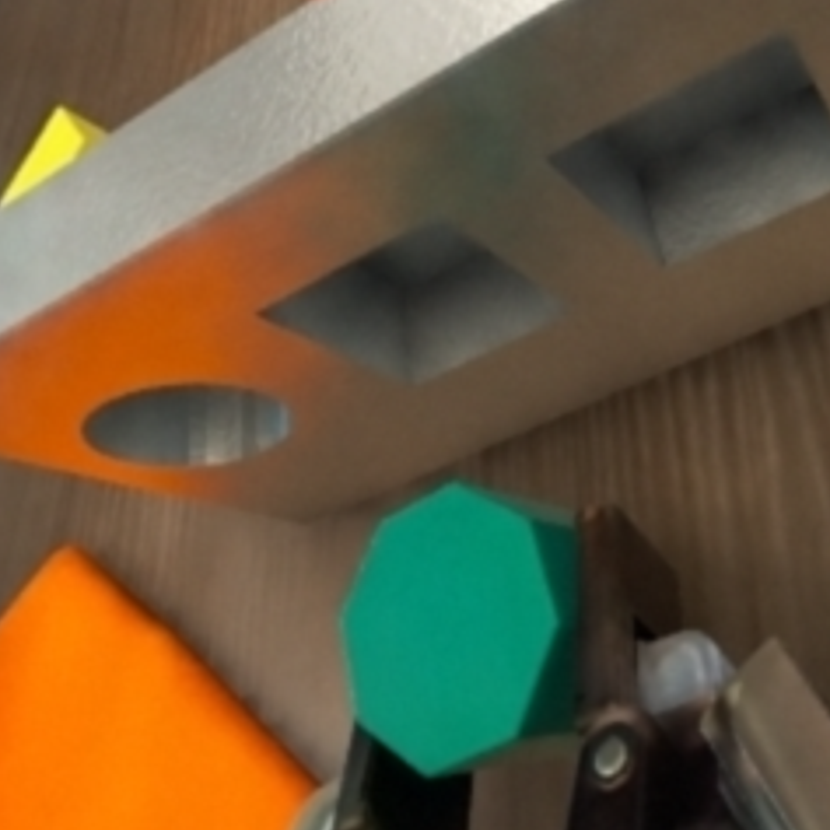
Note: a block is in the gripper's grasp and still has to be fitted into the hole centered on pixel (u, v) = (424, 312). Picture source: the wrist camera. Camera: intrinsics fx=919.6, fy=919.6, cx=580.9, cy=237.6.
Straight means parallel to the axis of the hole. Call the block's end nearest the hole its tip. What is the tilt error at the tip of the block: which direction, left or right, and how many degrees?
Left, 5.6°

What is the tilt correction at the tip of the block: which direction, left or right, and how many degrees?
Right, 5.6°

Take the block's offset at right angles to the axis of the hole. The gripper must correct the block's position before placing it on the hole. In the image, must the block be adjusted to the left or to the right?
To the left

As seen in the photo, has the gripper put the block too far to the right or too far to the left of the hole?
It has put it too far to the right.

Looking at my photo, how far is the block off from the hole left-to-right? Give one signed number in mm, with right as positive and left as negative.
+6.6 mm

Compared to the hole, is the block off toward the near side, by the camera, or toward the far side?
Toward the far side, 19.7 mm.

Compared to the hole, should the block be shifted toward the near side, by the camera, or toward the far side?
Toward the near side, 19.7 mm.

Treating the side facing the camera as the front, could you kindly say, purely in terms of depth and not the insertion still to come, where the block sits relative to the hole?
Behind it
